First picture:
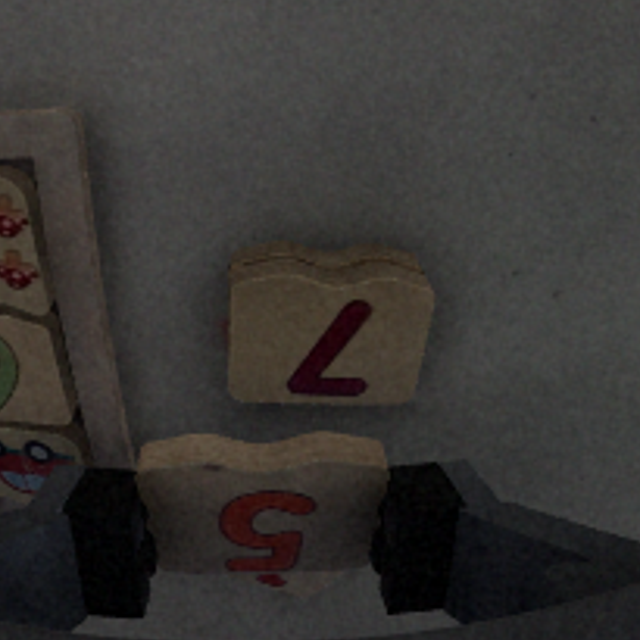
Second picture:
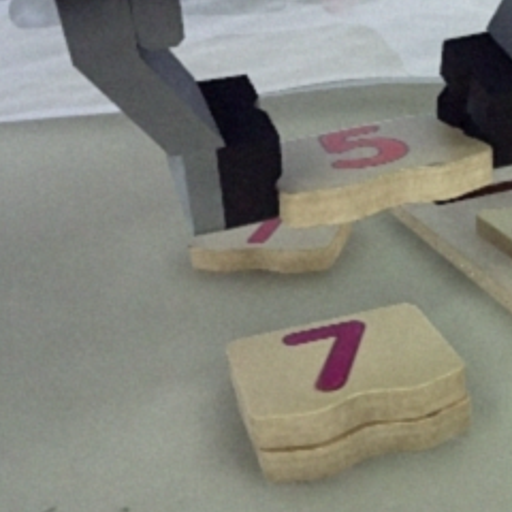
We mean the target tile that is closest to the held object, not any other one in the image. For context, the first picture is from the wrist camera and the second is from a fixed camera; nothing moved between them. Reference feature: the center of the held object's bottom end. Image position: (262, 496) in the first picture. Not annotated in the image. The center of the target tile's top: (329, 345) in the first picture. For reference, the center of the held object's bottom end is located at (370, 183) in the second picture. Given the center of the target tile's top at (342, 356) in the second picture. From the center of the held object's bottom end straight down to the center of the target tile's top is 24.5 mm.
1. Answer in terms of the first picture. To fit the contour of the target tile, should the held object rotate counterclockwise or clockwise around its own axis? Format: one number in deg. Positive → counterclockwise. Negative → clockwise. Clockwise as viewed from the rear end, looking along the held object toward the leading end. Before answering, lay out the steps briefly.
Across its leading end, its midline runs from (149, 494) to (375, 491)
Matched to the target tile, that would run from (148, 491) to (374, 494)
So it's rolled about 3° counterclockwise
Answer: -3
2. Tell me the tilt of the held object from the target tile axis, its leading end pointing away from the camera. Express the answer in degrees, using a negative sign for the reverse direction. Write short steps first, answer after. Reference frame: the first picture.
If it were straight, the held object would be seen about 50° from end-on
It's seen about 49° from end-on
Its rear end leans 50 - 49 = 1° towards the camera, so its leading end points away from the camera
Answer: 1
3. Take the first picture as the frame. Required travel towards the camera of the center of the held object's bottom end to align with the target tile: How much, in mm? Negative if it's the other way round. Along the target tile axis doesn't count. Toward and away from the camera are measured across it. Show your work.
The first picture: leading end at (262, 496), target tile at (329, 345)
The second picture: leading end at (370, 183), target tile at (342, 356)
Let g be the gap along the axis, d the offset away from the first picture's camera, and s the offset to the right in the first picture
s ≈ -12.5 mm
In the first picture it looks 22.3 mm out along the axis: 0.59 g + 0.8 d + 0.08 s = 22.3
In the second picture it looks 28.5 mm out along the axis: 0.87 g + 0.47 d - 0.17 s = 28.5
Solving: g = 24.2 mm, d = 11.2 mm
Answer: 11.2
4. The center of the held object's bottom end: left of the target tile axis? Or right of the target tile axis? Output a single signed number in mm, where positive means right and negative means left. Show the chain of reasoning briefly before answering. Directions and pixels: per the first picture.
Leading end at (262, 496), target tile at (329, 345)
Gap along the axis ≈ 24.5 mm
Pushed straight on, it lands at (263, 396)
Its miss has a component of 68.8 px left
Scale that way ≈ 5.49 px/mm
Offset = 68.8 / 5.49 = 12.5 mm
Answer: -12.5
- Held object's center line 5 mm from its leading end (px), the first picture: (263, 520)
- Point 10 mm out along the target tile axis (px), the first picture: (334, 380)
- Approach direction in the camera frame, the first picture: [-0.03, -0.40, 0.92]
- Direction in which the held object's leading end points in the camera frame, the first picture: [-0.05, -0.38, 0.92]
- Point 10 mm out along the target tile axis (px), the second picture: (336, 303)
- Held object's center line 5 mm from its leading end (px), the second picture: (367, 155)
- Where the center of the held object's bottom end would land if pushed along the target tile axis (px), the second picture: (381, 311)
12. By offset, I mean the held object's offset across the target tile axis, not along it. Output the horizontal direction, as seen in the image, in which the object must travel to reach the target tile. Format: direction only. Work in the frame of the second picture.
left
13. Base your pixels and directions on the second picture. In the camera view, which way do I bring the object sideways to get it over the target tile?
To the left
